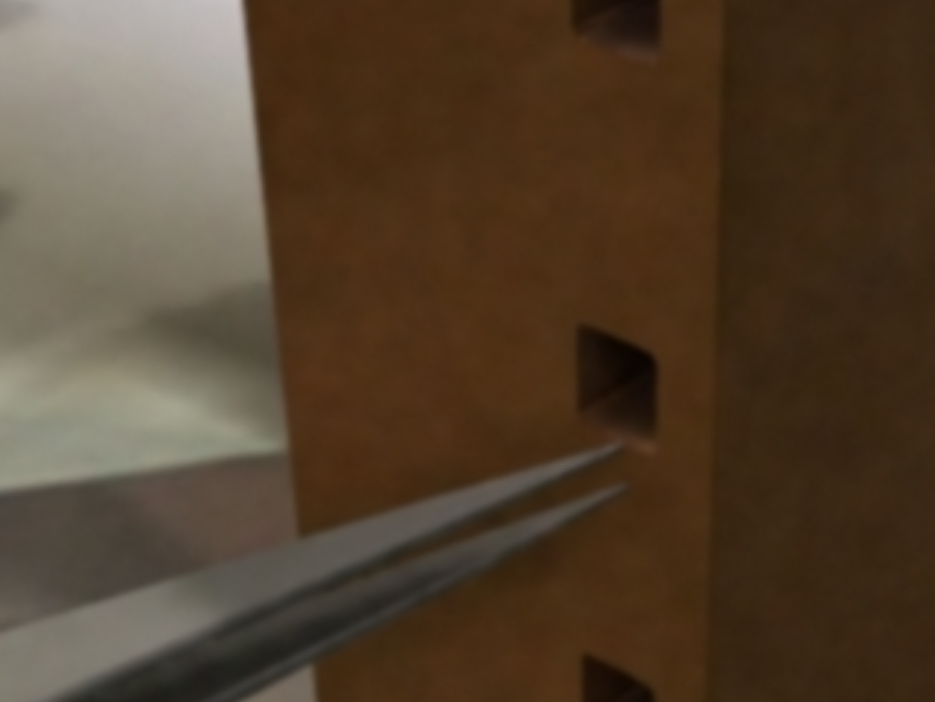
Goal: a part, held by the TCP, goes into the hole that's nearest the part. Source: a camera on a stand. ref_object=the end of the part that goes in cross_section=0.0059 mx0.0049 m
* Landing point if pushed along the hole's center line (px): (631, 462)
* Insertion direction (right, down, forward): [0.63, -0.46, 0.63]
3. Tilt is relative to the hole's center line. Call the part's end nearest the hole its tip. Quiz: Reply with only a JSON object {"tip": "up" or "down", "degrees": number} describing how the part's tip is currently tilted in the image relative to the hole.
{"tip": "down", "degrees": 10}
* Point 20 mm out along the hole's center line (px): (374, 541)
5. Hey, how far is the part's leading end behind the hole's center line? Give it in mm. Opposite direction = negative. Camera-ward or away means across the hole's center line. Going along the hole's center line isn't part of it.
2.5
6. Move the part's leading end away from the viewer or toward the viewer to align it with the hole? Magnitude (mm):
2.5 mm toward
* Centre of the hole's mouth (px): (616, 389)
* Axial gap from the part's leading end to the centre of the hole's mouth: 0.6 mm
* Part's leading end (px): (624, 466)
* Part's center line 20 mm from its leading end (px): (317, 595)
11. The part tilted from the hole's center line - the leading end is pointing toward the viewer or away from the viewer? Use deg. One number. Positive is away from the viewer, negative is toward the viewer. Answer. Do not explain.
-21
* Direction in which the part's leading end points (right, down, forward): [0.87, -0.38, 0.32]
